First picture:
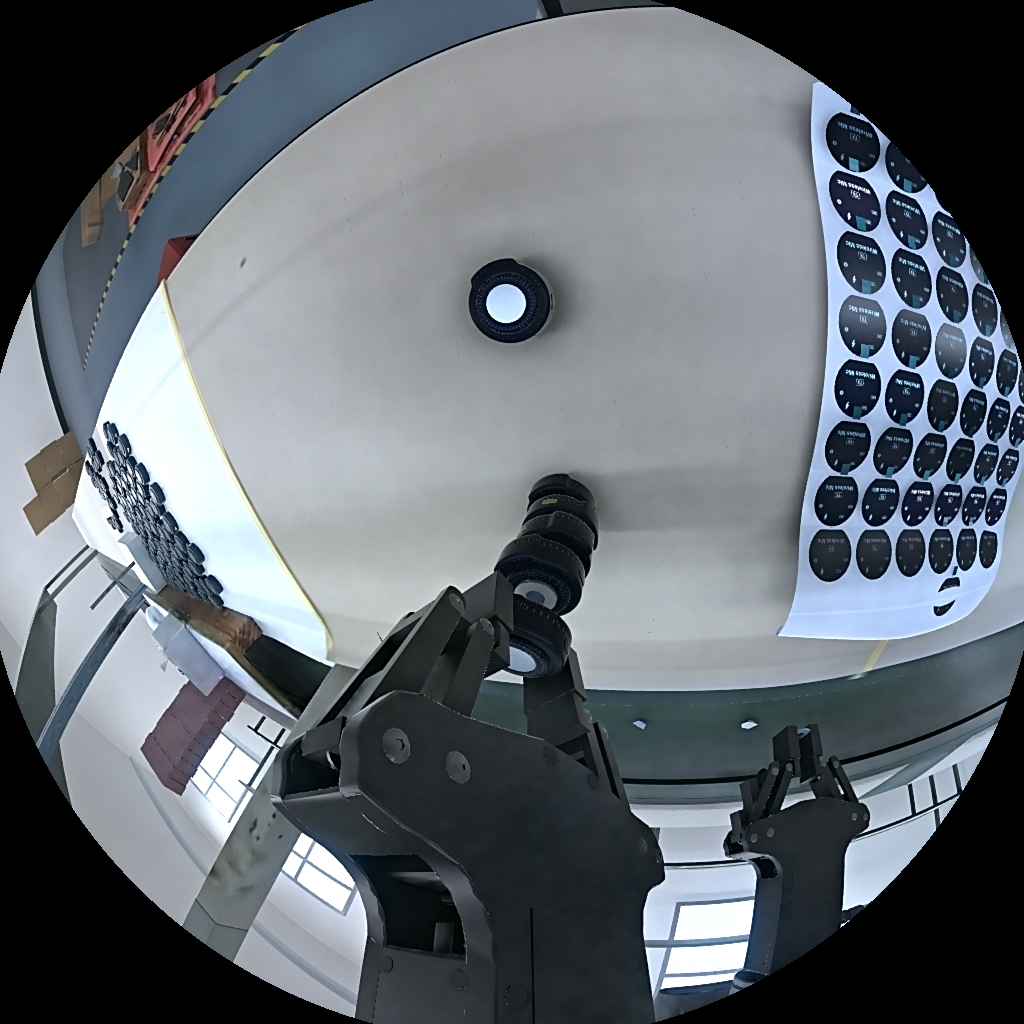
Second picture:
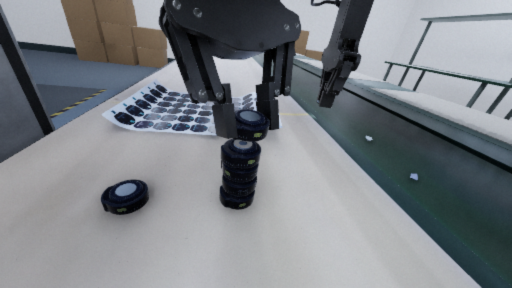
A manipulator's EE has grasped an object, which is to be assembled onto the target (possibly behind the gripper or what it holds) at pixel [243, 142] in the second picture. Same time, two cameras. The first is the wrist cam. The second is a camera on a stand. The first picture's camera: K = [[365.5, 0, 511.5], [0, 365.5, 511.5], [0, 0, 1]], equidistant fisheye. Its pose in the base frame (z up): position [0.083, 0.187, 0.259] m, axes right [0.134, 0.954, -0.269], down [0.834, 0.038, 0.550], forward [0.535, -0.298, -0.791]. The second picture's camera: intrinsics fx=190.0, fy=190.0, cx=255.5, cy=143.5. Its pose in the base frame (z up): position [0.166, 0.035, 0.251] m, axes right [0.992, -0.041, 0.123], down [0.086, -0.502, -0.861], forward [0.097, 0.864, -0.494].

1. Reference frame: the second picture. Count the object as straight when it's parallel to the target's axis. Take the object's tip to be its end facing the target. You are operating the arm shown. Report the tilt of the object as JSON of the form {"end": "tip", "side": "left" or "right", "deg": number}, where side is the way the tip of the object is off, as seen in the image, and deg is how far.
{"end": "tip", "side": "left", "deg": 3}
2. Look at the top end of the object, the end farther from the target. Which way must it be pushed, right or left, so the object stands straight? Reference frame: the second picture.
Left
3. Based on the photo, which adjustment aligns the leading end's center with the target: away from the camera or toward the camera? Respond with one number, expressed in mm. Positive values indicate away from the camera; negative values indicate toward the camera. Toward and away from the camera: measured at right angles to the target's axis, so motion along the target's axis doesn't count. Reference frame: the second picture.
1
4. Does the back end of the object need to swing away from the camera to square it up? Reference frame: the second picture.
Yes
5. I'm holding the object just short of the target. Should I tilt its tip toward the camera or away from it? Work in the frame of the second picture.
Toward the camera.
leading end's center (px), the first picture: [525, 625]
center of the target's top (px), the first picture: [534, 598]
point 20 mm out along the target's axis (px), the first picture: [519, 646]
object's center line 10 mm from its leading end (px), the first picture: [514, 651]
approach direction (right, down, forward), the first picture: [0.27, -0.55, 0.79]
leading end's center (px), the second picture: [246, 130]
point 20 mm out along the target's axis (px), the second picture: [245, 118]
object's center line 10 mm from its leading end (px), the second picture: [248, 118]
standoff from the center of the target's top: 11 mm
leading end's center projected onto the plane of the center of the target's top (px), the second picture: [245, 143]
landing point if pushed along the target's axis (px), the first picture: [533, 601]
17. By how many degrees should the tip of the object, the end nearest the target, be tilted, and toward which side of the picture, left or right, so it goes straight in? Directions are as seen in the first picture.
4° to the left
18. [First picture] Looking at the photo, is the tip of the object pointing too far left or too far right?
It's pointing too far right.
